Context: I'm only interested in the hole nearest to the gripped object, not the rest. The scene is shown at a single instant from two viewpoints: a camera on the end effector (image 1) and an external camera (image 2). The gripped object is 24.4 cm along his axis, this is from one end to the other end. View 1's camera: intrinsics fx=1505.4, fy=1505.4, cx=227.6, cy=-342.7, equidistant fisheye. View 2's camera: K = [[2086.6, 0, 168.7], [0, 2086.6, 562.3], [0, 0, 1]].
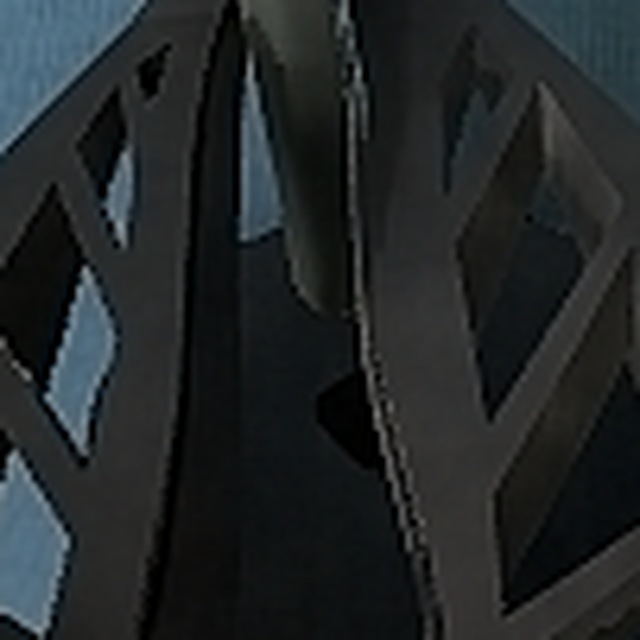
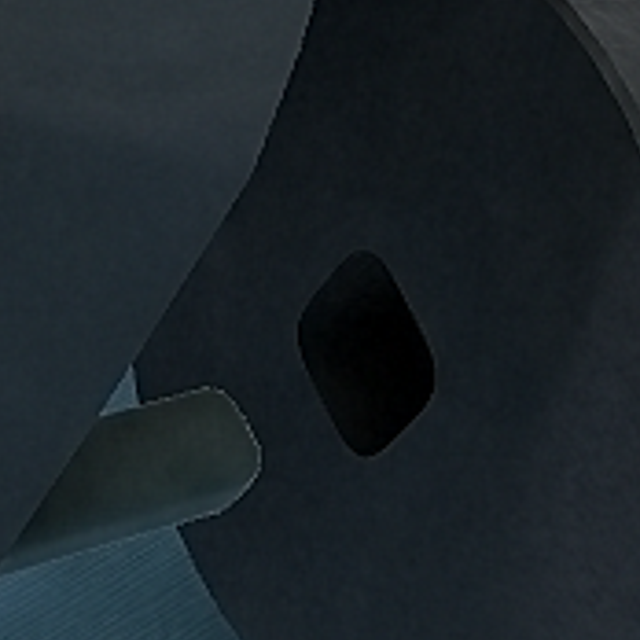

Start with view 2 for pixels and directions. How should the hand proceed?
Swing the gripped object's back end 3° toward the top of the picture, pivoting on its leading end. Shift the gripped object 4.0 mm toward the top of the picture and 2.1 mm further from the camera. Then guide it straight in.
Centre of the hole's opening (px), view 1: [387, 409]
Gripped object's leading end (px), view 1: [342, 293]
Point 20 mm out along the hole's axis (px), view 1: [366, 272]
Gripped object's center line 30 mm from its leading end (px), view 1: [293, 30]
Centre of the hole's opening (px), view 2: [363, 355]
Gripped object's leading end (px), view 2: [230, 445]
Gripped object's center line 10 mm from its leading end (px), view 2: [99, 482]
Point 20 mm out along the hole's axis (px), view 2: [114, 403]
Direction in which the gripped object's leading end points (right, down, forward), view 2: [0.80, -0.25, 0.54]
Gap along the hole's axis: 13.6 mm
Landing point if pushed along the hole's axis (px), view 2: [394, 409]
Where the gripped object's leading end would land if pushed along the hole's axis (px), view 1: [357, 383]
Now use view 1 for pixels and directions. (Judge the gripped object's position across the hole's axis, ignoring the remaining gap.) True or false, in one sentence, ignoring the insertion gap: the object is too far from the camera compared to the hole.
True, it is too far from the camera.
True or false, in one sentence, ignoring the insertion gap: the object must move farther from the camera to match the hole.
False, it must not move farther from the camera.
